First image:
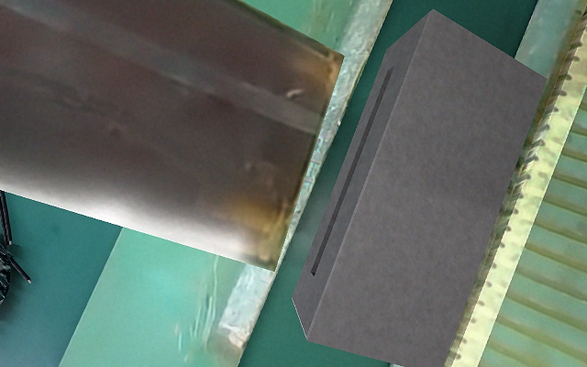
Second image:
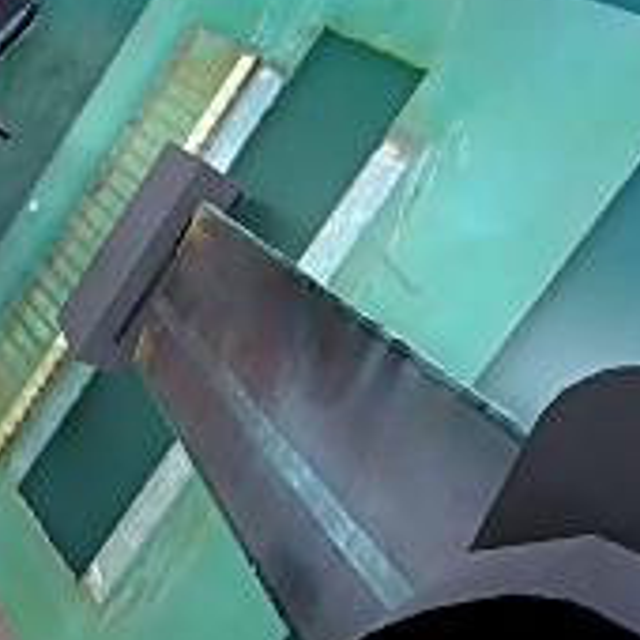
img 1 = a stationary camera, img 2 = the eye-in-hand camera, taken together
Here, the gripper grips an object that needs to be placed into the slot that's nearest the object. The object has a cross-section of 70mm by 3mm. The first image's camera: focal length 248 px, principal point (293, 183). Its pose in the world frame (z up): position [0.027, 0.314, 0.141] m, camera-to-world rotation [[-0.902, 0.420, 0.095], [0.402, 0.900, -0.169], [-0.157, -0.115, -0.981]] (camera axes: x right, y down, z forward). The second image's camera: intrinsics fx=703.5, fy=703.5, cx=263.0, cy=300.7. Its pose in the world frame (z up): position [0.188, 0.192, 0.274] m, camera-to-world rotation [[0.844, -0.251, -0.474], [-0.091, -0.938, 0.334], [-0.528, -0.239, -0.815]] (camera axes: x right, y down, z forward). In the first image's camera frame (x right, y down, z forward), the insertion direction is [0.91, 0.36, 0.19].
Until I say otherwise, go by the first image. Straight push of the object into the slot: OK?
Not yet. Twist the object 10° clockwise, as seen from its back end. Move the object 0.8 mm toward the top of the picture and 1.6 mm to the far side. Then slide it straight in.
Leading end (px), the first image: (311, 155)
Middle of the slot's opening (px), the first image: (352, 169)
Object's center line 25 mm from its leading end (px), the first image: (232, 121)
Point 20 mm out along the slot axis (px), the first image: (295, 145)
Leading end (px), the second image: (168, 282)
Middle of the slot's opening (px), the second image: (159, 273)
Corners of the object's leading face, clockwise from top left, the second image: (200, 200), (207, 202), (138, 360), (131, 358)
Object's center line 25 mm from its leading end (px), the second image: (187, 304)
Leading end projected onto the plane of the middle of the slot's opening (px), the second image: (158, 270)
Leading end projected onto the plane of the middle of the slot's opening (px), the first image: (353, 172)
